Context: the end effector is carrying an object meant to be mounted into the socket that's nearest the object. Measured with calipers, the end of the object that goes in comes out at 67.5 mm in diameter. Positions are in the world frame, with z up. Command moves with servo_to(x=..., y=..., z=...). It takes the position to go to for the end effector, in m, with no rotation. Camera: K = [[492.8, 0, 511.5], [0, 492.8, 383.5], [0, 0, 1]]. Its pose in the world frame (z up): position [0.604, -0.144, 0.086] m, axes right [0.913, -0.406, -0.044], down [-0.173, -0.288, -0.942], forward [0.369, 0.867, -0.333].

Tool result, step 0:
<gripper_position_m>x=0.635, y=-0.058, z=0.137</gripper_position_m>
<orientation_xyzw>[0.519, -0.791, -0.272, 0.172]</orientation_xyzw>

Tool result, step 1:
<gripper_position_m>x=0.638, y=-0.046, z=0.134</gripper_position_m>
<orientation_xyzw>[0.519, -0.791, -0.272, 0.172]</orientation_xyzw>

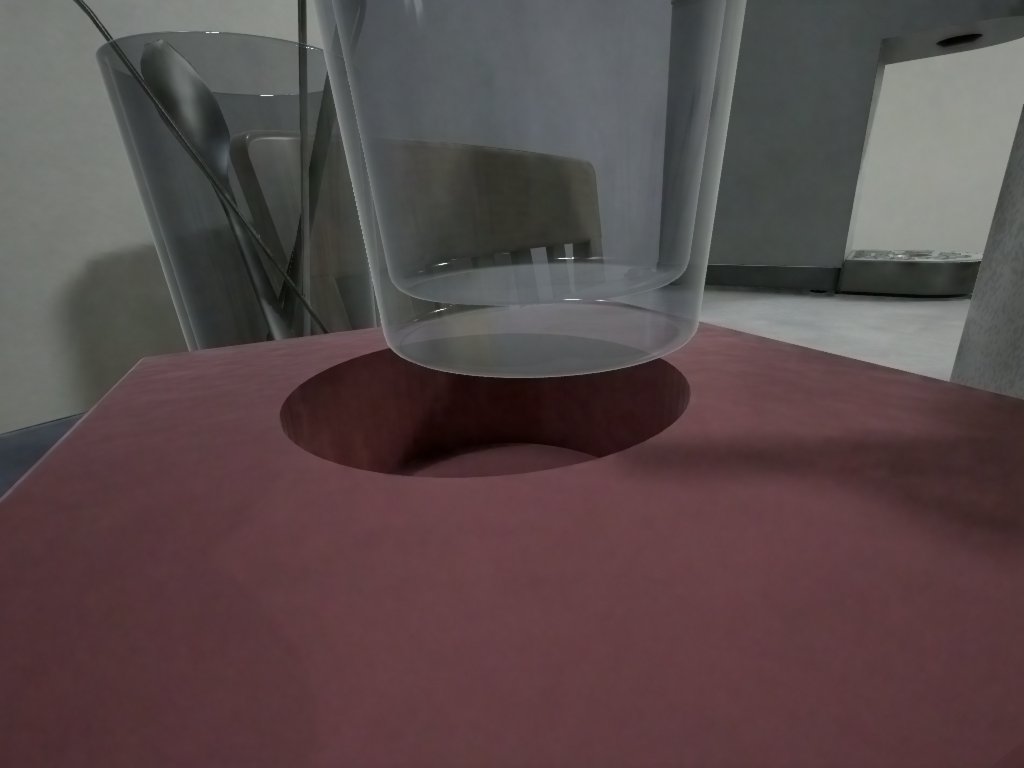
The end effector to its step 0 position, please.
servo_to(x=0.635, y=-0.058, z=0.137)

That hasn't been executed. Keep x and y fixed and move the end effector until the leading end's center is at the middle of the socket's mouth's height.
servo_to(x=0.638, y=-0.046, z=0.131)

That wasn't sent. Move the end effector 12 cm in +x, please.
servo_to(x=0.758, y=-0.046, z=0.134)

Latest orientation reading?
[0.519, -0.791, -0.272, 0.172]
